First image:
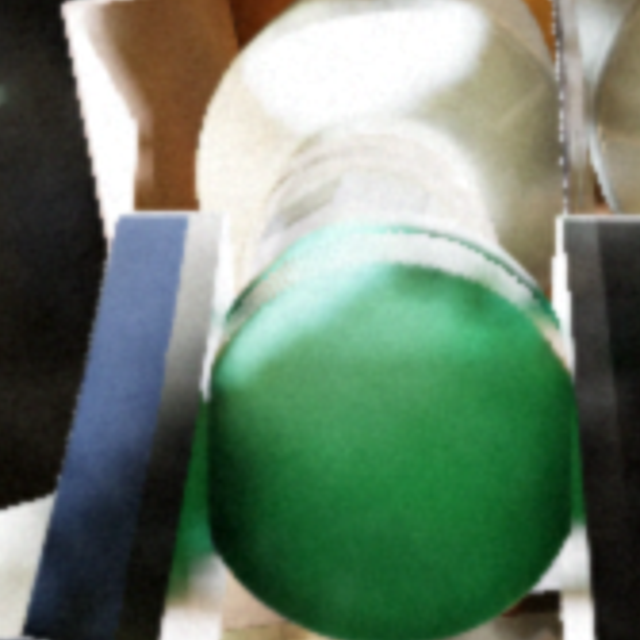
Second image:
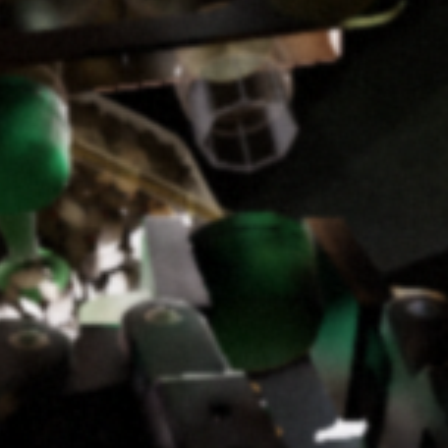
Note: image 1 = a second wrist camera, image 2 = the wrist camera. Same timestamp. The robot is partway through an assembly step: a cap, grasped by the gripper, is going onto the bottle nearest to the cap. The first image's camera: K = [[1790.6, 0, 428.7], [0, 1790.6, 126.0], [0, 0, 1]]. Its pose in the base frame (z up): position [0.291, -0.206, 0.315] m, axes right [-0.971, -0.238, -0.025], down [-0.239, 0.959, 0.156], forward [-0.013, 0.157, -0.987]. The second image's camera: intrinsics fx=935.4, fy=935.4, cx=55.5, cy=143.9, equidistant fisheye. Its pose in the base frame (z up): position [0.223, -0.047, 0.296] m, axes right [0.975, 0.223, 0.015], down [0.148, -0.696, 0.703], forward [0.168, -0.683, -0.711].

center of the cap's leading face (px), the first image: [393, 382]
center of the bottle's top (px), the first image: [356, 315]
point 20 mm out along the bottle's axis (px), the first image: [339, 383]
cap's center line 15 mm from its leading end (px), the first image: [388, 451]
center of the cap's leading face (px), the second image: [244, 255]
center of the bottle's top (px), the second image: [246, 136]
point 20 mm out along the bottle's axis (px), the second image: [263, 211]
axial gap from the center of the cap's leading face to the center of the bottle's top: 28.3 mm
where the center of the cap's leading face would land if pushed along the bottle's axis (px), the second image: [223, 146]
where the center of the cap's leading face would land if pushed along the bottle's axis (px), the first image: [407, 286]
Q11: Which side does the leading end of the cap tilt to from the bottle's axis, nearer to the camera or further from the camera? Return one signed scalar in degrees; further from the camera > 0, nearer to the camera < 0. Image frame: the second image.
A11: 0
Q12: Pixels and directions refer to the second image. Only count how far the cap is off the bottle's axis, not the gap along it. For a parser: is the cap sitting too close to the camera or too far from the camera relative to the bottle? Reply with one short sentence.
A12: It is too far from the camera.
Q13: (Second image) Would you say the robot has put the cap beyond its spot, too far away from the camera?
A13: Yes
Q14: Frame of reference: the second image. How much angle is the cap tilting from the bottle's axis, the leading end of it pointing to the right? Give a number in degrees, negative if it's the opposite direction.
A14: 2
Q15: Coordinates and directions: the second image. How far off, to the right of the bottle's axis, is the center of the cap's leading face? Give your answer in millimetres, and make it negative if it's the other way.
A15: -5.0
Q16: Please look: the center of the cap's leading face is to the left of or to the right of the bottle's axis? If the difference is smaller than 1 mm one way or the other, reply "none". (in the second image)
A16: left
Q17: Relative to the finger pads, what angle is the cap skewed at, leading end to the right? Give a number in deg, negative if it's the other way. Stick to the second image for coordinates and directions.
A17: 0
